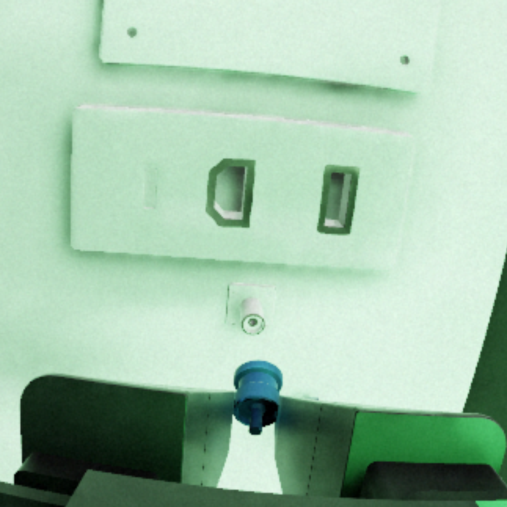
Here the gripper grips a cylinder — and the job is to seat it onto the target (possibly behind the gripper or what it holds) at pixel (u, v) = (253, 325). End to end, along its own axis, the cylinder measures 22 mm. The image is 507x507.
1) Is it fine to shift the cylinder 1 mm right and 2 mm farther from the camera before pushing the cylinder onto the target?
Not yet. That move goes the wrong way. Tilt the cylinder's tail end 7.3° right and 12.2° closer to the camera, pivoting on its leading end. Shift the cylinder 1 mm right and 2 mm closer to the camera. Then push it straight on.

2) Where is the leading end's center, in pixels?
(258, 376)

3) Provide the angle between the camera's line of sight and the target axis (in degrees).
26.3

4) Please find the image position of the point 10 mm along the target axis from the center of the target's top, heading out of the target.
(255, 338)

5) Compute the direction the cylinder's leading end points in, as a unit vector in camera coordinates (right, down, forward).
[0.05, -0.54, 0.84]

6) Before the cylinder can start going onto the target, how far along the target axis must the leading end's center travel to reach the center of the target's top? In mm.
31 mm

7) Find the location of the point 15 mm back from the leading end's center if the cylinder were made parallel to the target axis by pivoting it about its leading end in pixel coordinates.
(262, 404)
